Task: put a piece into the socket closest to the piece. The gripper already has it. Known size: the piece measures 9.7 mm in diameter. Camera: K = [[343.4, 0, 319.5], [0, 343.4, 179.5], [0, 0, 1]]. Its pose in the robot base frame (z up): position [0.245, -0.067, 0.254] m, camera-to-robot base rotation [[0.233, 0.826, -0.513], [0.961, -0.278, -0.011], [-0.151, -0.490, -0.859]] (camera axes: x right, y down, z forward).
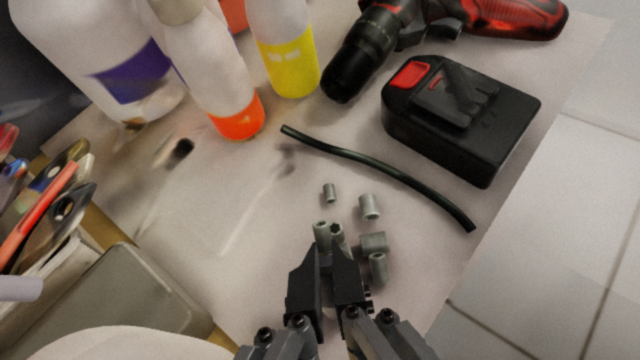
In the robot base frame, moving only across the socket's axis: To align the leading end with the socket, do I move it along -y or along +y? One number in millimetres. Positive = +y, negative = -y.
0.0
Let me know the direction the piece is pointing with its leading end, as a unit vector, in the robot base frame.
[0.66, -0.09, -0.75]
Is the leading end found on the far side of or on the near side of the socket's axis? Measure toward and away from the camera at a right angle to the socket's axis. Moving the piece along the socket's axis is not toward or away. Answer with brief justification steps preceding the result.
Leading end at (325, 248), socket at (327, 260)
Gap along the axis ≈ 4.6 mm
Pushed straight in, it lands at (327, 255)
Its miss has a component of 4.6 px to the far side
Scale that way ≈ 0.85 px/mm
Offset = 4.6 / 0.85 = 5.4 mm
Final answer: far side
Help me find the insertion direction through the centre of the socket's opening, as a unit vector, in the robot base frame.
[0.69, -0.07, -0.72]
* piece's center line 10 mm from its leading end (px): (322, 233)
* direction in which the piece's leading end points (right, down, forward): [0.18, 0.93, 0.31]
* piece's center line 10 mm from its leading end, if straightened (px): (322, 233)
